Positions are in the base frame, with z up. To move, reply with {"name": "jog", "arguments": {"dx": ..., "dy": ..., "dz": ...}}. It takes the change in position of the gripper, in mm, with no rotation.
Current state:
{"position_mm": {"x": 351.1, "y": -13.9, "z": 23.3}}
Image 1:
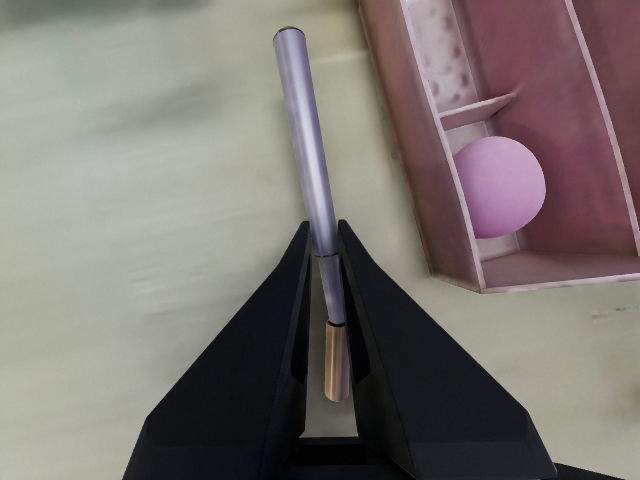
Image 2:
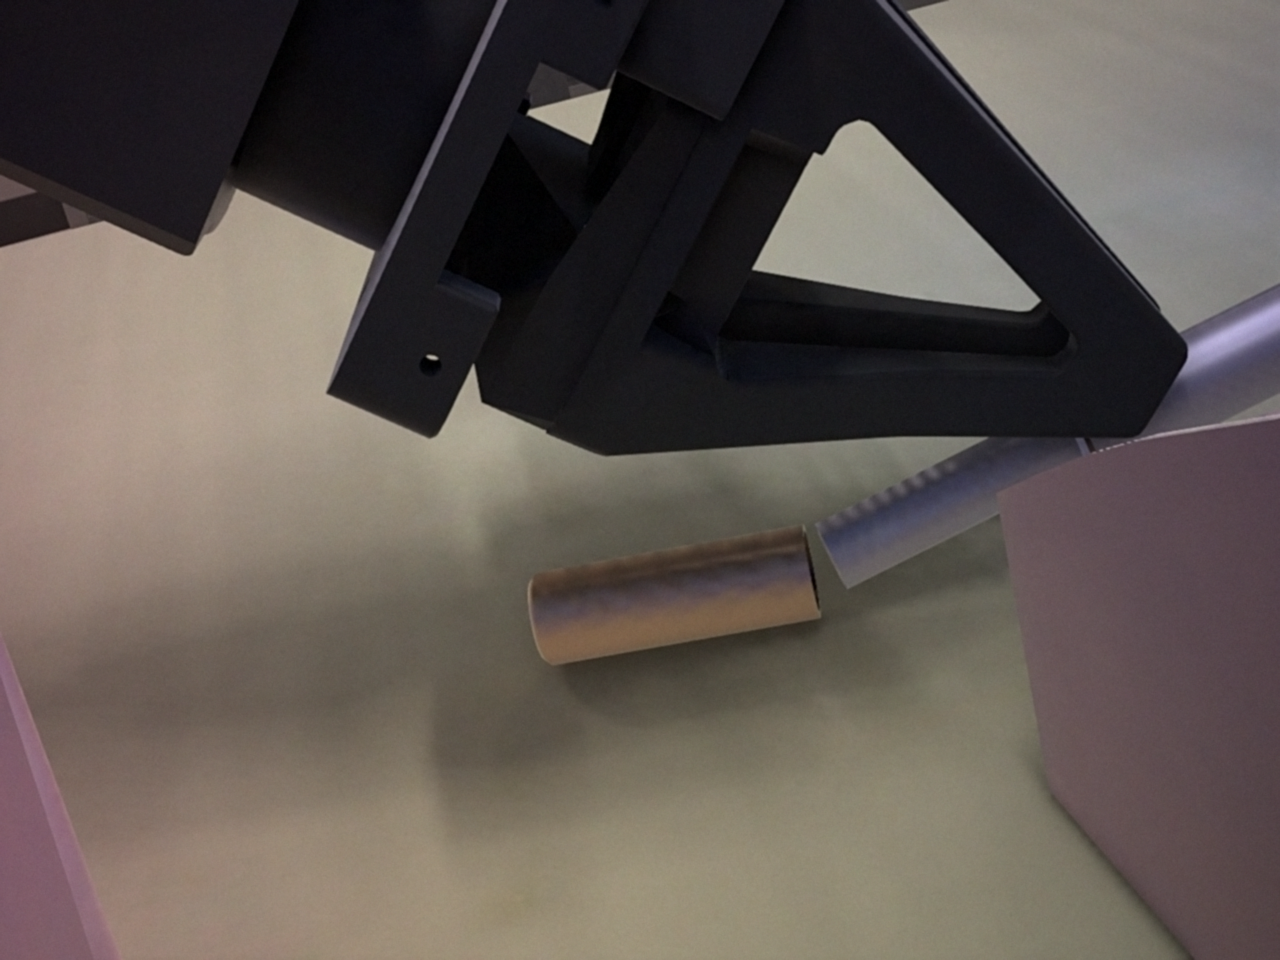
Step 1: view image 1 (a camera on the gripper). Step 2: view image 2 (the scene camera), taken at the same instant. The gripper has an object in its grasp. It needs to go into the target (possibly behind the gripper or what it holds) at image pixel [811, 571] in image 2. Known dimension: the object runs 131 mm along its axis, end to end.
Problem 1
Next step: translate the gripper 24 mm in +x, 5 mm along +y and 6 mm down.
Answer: {"name": "jog", "arguments": {"dx": 24.0, "dy": 5.0, "dz": -6.0}}
